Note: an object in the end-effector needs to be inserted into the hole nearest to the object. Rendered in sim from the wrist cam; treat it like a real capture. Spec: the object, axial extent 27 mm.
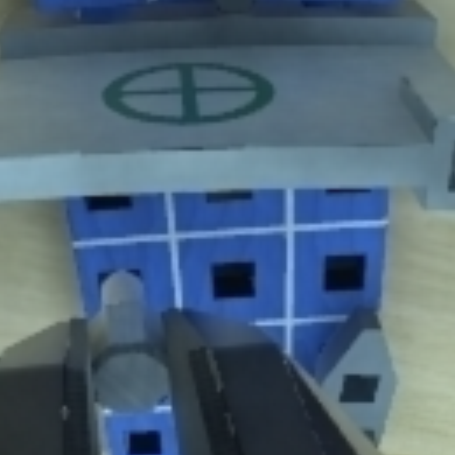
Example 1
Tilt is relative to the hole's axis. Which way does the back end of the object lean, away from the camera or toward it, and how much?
Toward the camera, 7 degrees.
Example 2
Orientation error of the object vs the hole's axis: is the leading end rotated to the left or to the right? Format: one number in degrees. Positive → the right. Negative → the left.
-4
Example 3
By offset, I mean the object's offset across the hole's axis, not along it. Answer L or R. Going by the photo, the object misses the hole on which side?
R
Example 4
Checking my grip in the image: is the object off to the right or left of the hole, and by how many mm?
Right, 4 mm
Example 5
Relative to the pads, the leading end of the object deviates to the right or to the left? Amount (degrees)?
2° right
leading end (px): (121, 281)
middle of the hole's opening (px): (106, 189)
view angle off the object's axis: 28°
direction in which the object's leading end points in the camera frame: [-0.01, -0.51, 0.86]
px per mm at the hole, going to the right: 5.5
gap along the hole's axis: 27 mm
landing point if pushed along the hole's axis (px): (127, 197)
